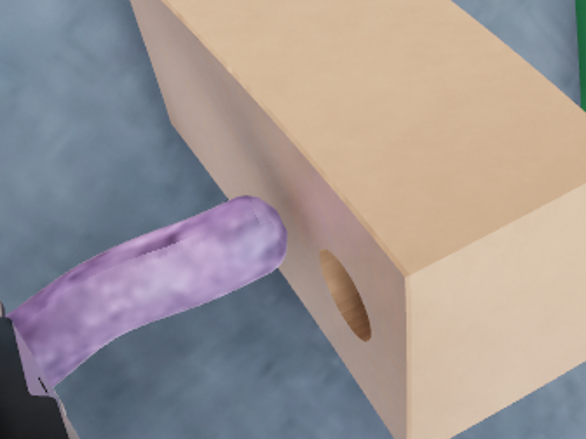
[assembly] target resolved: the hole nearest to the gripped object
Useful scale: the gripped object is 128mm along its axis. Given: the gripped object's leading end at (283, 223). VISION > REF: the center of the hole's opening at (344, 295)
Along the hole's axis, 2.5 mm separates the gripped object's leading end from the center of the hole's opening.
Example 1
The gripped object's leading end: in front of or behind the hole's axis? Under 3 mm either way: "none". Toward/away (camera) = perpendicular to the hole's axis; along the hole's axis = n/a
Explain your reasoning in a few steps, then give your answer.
Leading end at (283, 223), hole at (344, 295)
Gap along the axis ≈ 2.5 mm
Pushed straight in, it lands at (296, 217)
Its miss has a component of 9.0 px away from the viewer
Scale that way ≈ 1.43 px/mm
Offset = 9.0 / 1.43 = 6.3 mm
Answer: Behind
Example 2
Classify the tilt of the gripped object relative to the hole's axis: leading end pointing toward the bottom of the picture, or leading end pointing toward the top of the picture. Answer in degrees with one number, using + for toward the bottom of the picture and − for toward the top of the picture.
3
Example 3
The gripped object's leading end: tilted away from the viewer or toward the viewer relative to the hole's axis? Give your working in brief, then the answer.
If it were straight, the gripped object would be seen about 77° from end-on
It's seen about 88° from end-on
Its tail end leans 88 - 77 = 11° away from the viewer, so its leading end points toward the viewer
Answer: Toward
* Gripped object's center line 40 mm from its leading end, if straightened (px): (80, 324)
